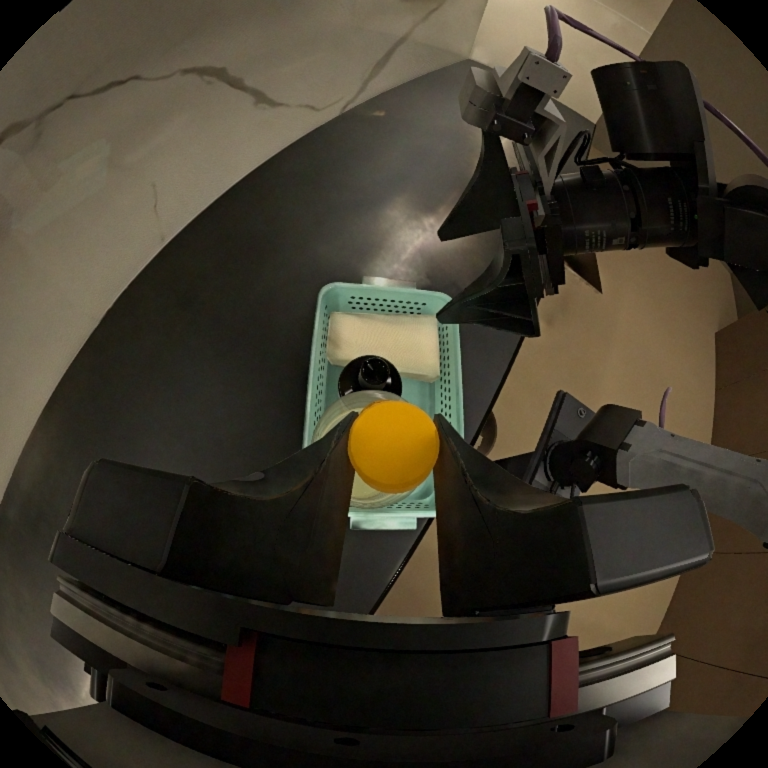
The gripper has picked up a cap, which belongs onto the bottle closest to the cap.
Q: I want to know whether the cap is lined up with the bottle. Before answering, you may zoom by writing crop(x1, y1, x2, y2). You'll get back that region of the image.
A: crop(270, 360, 490, 580)
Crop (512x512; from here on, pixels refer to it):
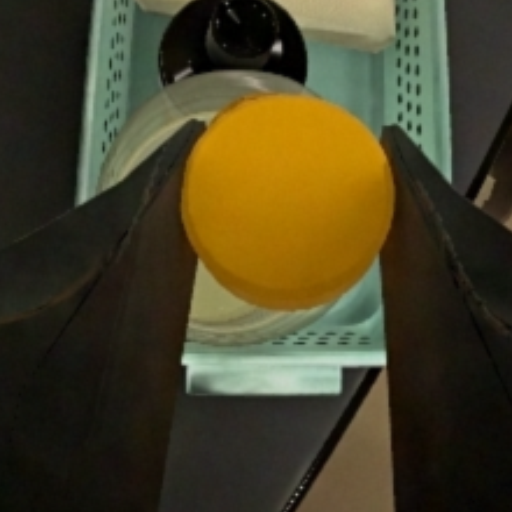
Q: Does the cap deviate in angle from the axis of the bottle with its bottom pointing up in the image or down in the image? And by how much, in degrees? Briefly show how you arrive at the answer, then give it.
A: Bottom at (288, 215)
10 mm back along its center line: (287, 200)
If it were straight, that would be at (298, 208)
The difference has a component of 8.7 px up in the image
At about 6.34 px/mm, that's 8.7 / 6.34 = 1.4 mm
Its top leans asin(1.4 / 10) = 8° that way, so its bottom points down in the image
So: Down, 8 degrees
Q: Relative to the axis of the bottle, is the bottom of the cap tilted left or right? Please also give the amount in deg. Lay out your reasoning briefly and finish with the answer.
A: Bottom at (288, 215)
10 mm back along its center line: (287, 200)
If it were straight, that would be at (298, 208)
The difference has a component of 10.9 px left
At about 6.33 px/mm, that's 10.9 / 6.33 = 1.7 mm
Its top leans asin(1.7 / 10) = 10° that way, so its bottom points right
So: Right, 10 degrees
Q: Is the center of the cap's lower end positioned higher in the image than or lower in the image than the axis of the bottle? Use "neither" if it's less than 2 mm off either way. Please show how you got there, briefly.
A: Bottom at (288, 215), bottle at (276, 158)
Gap along the axis ≈ 23.5 mm
Pushed straight on, it lands at (269, 227)
Its miss has a component of 69.9 px down in the image
Scale that way ≈ 4.97 px/mm
Offset = 69.9 / 4.97 = 14.1 mm
So: Lower
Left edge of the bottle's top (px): (207, 156)
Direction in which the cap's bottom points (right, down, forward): [0.04, 0.43, 0.90]
